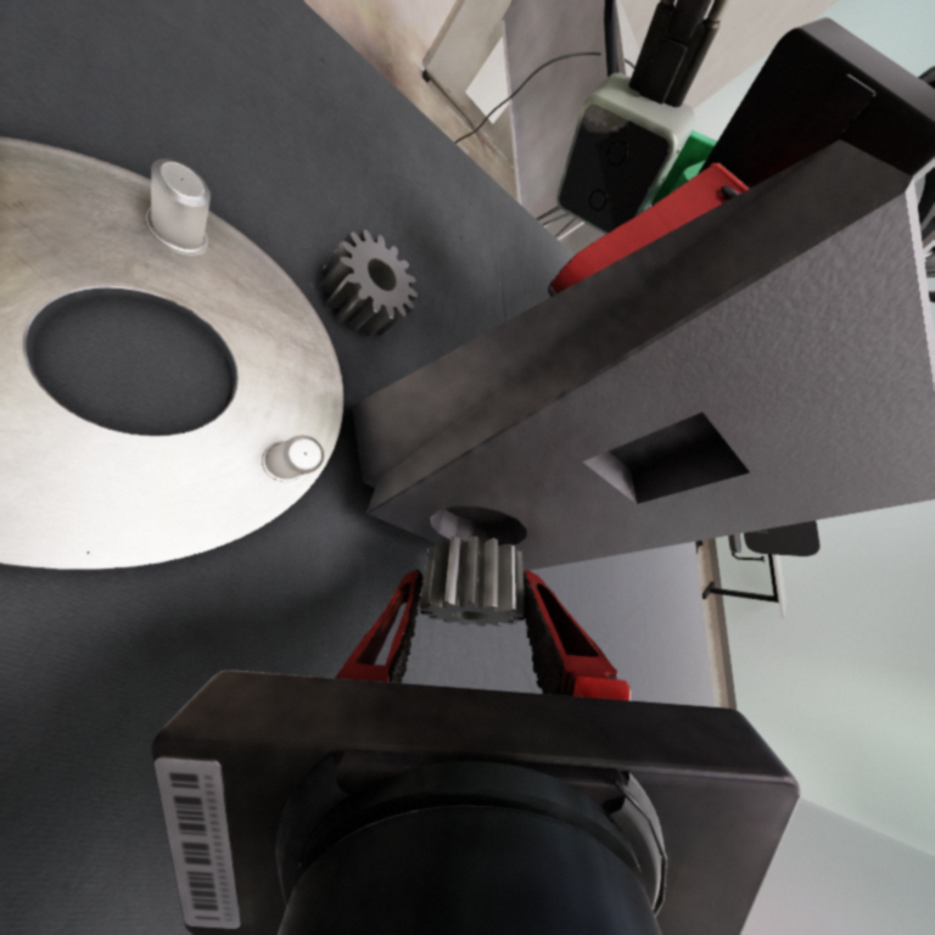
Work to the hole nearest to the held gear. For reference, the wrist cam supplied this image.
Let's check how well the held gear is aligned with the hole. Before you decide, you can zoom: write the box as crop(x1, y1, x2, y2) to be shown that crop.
crop(400, 450, 580, 630)
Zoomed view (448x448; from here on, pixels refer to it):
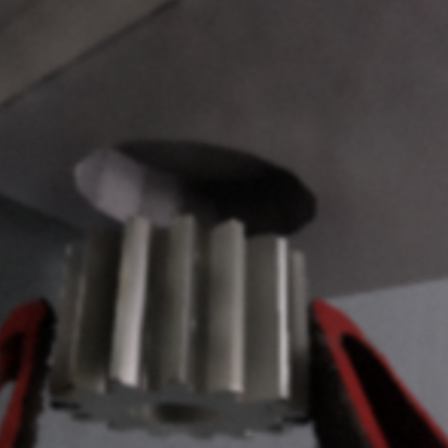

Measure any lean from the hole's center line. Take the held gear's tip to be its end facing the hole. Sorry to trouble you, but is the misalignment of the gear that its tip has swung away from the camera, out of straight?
Yes

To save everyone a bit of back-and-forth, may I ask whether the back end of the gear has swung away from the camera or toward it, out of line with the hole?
Toward

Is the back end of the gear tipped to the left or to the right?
right

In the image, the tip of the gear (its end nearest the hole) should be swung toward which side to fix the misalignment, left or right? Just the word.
right

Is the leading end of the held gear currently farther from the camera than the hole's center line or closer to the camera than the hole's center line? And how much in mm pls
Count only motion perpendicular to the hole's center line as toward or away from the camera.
7.4 mm farther

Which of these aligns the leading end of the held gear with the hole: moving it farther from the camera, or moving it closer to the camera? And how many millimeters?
7.4 mm closer

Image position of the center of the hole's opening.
(194, 197)

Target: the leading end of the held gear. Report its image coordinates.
(186, 262)

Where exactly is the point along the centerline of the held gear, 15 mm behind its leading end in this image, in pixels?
(181, 348)

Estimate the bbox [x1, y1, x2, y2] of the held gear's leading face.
[69, 213, 305, 301]

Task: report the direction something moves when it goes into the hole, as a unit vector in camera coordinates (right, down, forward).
[0.15, -0.82, 0.55]

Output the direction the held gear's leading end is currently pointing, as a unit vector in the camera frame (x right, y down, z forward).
[0.06, -0.81, 0.58]

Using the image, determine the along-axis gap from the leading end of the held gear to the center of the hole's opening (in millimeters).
9.3

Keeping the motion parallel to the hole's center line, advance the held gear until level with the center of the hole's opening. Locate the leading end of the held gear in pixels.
(193, 213)

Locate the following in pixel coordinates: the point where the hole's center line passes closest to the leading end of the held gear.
(187, 247)

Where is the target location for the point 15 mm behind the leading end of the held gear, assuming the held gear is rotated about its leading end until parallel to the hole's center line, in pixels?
(174, 348)
